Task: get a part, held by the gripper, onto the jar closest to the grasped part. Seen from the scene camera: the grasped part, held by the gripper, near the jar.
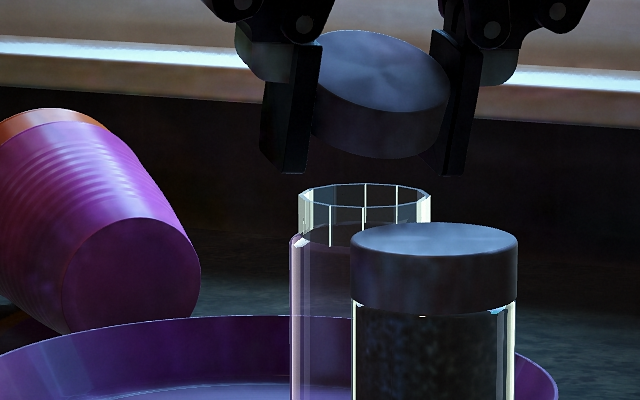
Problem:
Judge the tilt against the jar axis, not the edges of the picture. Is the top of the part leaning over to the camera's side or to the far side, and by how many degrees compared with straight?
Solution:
To the camera's side, 23 degrees.
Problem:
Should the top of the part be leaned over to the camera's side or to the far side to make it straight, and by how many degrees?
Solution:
To the far side, 23 degrees.
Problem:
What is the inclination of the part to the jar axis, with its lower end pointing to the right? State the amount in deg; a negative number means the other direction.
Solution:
-13
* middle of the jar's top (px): (364, 195)
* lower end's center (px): (364, 115)
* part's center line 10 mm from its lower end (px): (372, 85)
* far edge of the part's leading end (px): (371, 77)
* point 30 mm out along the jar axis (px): (364, 89)
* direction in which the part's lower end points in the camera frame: [-0.21, 0.81, 0.55]
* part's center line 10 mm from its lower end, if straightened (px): (364, 79)
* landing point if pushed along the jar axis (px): (364, 195)
